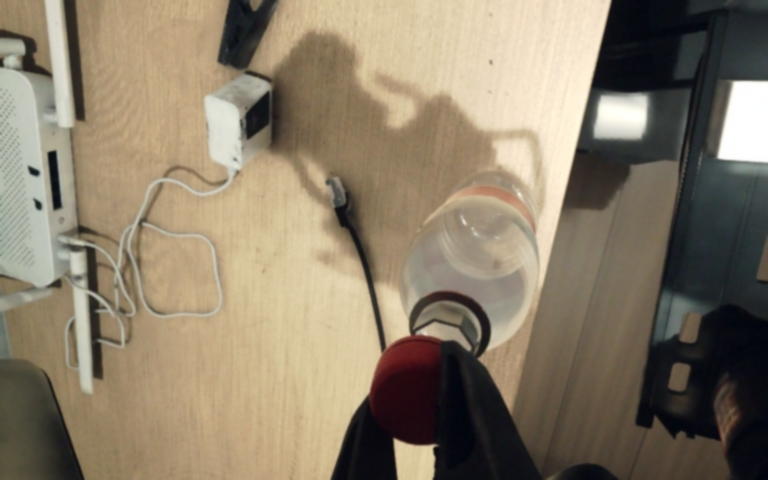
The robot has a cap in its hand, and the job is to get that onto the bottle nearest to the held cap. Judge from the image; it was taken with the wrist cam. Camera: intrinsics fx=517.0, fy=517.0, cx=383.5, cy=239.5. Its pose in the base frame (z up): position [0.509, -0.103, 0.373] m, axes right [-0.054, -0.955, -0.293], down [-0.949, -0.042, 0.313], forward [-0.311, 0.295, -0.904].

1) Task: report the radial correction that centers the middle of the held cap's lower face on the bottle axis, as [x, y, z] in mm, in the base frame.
[-4.0, -1.1, 0.0]
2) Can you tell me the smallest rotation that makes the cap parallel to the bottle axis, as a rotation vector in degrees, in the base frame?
[-7, -1, 0]
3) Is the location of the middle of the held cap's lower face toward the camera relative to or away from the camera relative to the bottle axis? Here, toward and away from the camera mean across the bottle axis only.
Toward
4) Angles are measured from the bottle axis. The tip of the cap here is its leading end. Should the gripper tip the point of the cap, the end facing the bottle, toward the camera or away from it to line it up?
Toward the camera
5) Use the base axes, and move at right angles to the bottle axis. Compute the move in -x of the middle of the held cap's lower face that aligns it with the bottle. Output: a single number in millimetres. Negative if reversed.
+4
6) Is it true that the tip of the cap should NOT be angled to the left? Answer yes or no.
yes
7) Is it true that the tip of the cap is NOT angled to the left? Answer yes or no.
no
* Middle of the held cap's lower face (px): x=422, y=376
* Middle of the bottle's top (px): x=441, y=349
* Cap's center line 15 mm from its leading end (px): x=417, y=404
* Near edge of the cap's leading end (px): x=437, y=337
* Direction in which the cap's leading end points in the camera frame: [0.18, -0.30, 0.94]
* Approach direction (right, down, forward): [0.29, -0.31, 0.90]
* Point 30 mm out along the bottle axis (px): x=423, y=396
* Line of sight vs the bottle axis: 32.2°
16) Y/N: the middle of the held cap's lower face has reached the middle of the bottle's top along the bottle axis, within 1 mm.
No
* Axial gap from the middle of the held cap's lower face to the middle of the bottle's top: 25 mm
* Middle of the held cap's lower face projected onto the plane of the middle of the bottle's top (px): x=438, y=339
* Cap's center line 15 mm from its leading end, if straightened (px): x=411, y=404
